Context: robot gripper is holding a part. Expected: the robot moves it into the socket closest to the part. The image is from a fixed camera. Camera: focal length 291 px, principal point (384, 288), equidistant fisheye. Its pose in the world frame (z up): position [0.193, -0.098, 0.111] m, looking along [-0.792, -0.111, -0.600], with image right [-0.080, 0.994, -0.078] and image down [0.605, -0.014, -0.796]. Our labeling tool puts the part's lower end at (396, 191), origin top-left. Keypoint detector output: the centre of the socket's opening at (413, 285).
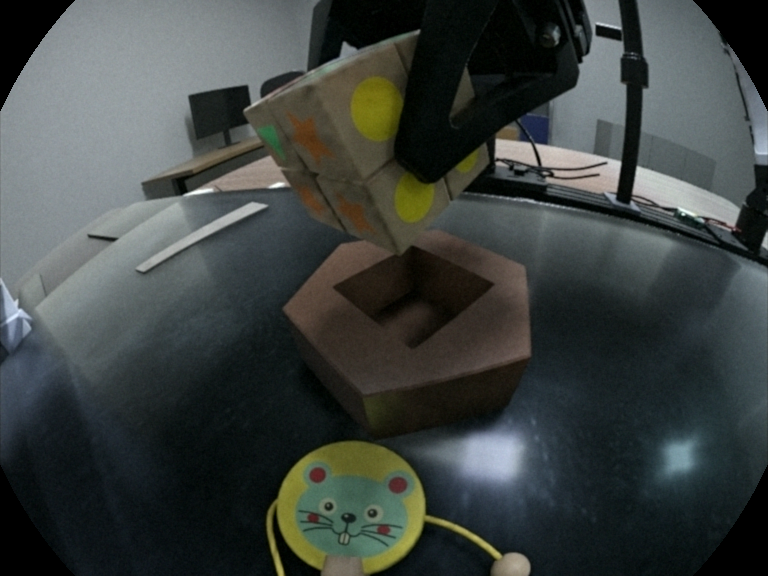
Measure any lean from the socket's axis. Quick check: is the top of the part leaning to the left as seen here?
Yes.
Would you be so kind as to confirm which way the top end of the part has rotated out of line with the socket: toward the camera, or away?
Toward
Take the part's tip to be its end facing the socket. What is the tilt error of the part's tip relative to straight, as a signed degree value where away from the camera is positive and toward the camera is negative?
+14°
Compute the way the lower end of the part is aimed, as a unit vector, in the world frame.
[-0.24, 0.26, -0.94]
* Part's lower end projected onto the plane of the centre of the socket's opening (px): (402, 288)
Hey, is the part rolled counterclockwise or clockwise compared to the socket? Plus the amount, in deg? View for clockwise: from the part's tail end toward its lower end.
Counterclockwise, 1°
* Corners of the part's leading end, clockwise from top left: (312, 219), (394, 152), (490, 166), (399, 259)
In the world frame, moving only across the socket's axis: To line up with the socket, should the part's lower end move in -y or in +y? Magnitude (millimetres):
+y, 4.9 mm
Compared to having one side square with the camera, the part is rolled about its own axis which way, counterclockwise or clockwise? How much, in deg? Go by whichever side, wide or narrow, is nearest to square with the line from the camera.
Counterclockwise, 35°
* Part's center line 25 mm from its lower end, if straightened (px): (391, 122)
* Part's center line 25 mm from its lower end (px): (370, 130)
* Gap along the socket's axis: 43.4 mm
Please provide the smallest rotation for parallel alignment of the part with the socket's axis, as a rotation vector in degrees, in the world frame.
[-15, -14, 0]
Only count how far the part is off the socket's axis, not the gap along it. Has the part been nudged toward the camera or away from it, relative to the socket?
Toward it
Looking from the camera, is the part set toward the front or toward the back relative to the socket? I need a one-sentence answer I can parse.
It is set toward the front.
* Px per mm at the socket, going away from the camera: 1.4
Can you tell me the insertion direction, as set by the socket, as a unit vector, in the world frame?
[0.00, 0.00, -1.00]
